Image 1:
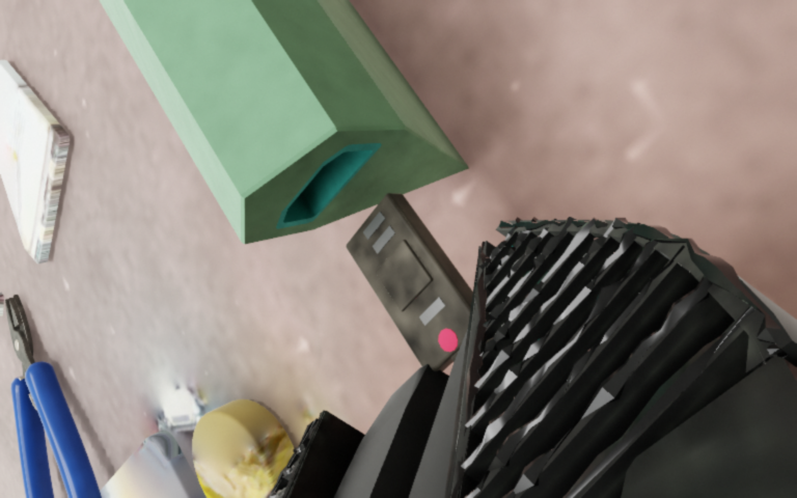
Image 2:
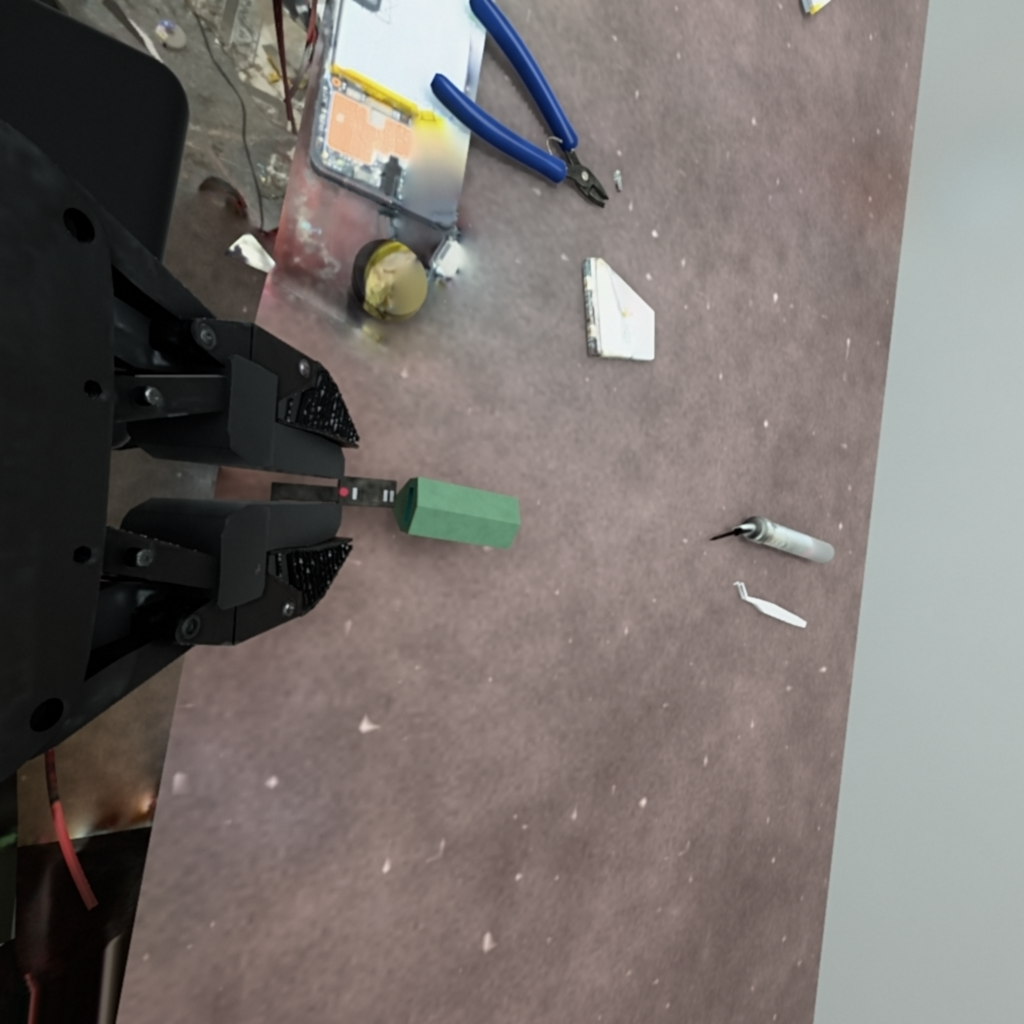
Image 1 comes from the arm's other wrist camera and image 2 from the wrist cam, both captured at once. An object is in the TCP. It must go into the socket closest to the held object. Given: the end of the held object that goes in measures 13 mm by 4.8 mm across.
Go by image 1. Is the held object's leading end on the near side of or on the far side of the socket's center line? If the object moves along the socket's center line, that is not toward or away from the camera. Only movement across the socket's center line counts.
far side
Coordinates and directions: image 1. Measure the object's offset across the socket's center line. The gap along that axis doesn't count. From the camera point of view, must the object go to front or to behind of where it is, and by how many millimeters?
To front, 11.4 mm
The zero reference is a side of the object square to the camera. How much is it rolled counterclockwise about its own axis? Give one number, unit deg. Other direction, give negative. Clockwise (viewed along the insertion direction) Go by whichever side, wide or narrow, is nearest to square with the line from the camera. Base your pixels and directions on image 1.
34
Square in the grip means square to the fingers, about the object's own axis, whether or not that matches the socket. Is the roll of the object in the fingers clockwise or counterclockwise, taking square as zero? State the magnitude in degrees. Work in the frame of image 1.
2° clockwise
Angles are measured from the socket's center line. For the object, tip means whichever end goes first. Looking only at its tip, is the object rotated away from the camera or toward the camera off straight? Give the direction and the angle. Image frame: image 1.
Away from the camera, 11°
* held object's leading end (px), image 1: [372, 219]
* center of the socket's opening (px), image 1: [323, 188]
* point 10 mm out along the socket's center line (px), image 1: [359, 243]
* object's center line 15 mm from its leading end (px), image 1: [421, 291]
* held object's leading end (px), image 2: [394, 494]
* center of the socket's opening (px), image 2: [408, 504]
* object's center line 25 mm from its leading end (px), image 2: [340, 490]
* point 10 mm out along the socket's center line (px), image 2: [387, 500]
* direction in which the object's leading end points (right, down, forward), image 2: [0.82, 0.05, 0.58]
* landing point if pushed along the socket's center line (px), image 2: [404, 496]
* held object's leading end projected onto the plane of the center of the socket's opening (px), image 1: [357, 196]
